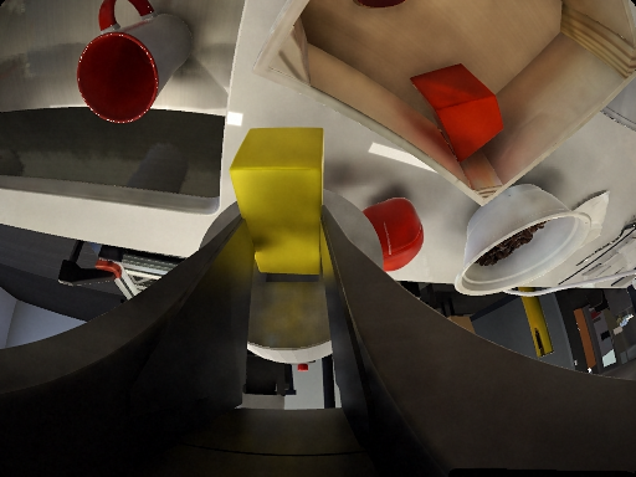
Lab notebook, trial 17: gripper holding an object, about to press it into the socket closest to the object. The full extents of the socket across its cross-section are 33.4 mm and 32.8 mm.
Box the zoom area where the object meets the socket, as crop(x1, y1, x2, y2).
crop(160, 90, 420, 350)
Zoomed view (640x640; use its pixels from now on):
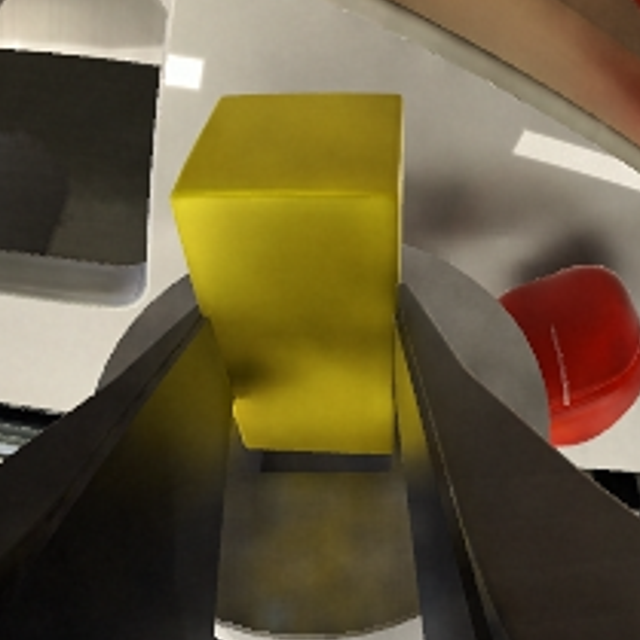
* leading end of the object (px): (326, 392)
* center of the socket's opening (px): (311, 400)
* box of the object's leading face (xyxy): [244, 337, 399, 456]
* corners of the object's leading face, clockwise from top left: (267, 337), (399, 340), (394, 456), (244, 450)
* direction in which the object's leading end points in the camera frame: [0.01, 0.62, 0.78]
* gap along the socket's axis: 2.6 mm
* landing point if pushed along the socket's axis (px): (326, 399)
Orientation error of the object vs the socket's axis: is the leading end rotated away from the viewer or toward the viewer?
toward
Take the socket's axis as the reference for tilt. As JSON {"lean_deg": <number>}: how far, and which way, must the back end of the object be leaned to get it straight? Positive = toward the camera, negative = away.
{"lean_deg": 5}
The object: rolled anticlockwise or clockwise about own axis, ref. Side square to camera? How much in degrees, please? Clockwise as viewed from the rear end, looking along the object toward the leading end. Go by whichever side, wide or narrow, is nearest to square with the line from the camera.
clockwise, 13°
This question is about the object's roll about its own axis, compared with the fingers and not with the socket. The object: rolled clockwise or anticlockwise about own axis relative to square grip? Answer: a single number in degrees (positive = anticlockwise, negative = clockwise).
-5
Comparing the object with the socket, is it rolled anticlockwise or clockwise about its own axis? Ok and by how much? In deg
clockwise, 4°
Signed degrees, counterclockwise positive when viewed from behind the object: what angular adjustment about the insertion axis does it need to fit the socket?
+4
